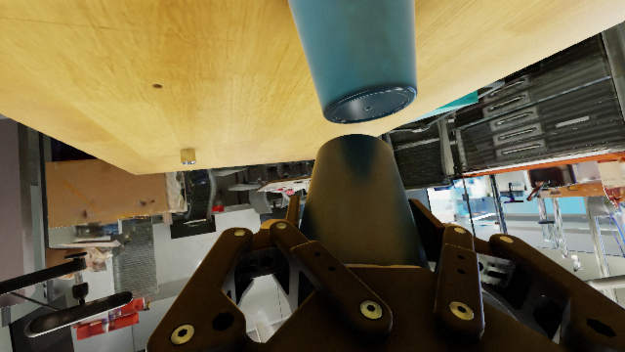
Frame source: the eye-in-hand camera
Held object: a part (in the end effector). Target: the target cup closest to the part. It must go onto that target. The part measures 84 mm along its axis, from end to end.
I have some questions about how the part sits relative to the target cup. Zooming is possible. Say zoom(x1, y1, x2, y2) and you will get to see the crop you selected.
zoom(230, 60, 490, 320)
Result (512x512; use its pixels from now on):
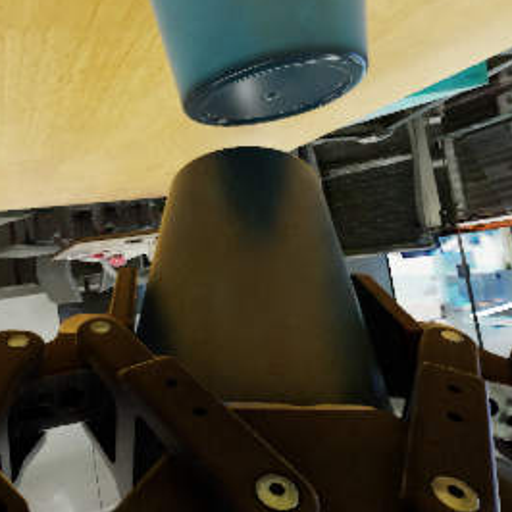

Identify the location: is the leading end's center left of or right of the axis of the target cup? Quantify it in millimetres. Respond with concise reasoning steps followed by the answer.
Leading end at x=242, y=191, target cup at x=273, y=99
Gap along the axis ≈ 21.4 mm
Pushed straight on, it lands at x=233, y=135
Its miss has a component of 44.9 px left
Scale that way ≈ 3.0 px/mm
Offset = 44.9 / 3.0 = 15.0 mm
Final answer: left, 15.0 mm

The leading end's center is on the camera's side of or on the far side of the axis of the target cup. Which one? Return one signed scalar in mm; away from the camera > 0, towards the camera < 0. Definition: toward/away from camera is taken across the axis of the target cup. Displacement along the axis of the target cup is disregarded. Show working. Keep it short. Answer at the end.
Leading end at x=242, y=191, target cup at x=273, y=99
Gap along the axis ≈ 21.4 mm
Pushed straight on, it lands at x=233, y=135
Its miss has a component of 27.2 px away from the camera
Scale that way ≈ 0.81 px/mm
Offset = 27.2 / 0.81 = 33.6 mm
Final answer: 33.6

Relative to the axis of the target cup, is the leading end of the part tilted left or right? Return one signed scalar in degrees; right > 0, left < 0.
5

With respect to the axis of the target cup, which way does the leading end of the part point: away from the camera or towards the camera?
away
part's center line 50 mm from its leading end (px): x=246, y=318
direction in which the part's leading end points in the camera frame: [0.06, -0.86, 0.50]
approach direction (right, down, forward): [-0.15, -0.99, 0.09]
